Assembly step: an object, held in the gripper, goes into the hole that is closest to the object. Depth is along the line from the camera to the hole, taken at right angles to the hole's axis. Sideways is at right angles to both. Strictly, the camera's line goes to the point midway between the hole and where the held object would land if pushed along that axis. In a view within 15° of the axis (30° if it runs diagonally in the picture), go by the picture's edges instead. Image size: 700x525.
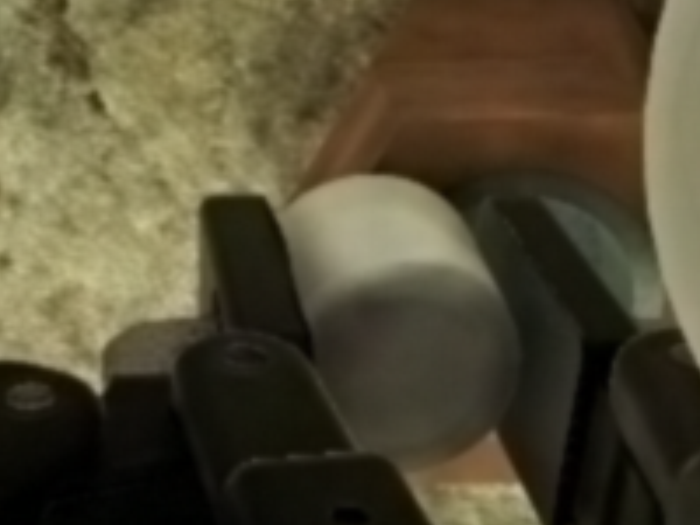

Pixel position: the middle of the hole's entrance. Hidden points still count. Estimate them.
[511, 310]

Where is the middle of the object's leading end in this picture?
[362, 279]

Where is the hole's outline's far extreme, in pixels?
[554, 406]

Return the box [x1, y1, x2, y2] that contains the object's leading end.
[249, 173, 476, 378]

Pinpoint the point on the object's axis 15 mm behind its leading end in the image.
[383, 338]

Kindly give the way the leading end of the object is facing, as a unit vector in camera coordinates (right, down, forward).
[0.01, -0.46, 0.89]

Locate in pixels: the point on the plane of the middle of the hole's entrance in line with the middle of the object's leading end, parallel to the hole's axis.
[353, 251]

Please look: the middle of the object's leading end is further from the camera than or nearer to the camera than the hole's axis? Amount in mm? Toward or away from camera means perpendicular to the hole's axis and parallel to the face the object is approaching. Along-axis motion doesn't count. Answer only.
16.0 mm nearer

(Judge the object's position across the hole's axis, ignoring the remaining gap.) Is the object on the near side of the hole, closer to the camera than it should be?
Yes

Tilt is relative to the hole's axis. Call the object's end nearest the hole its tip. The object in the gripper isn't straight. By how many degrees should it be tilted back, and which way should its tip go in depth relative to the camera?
4°, tip away from the camera
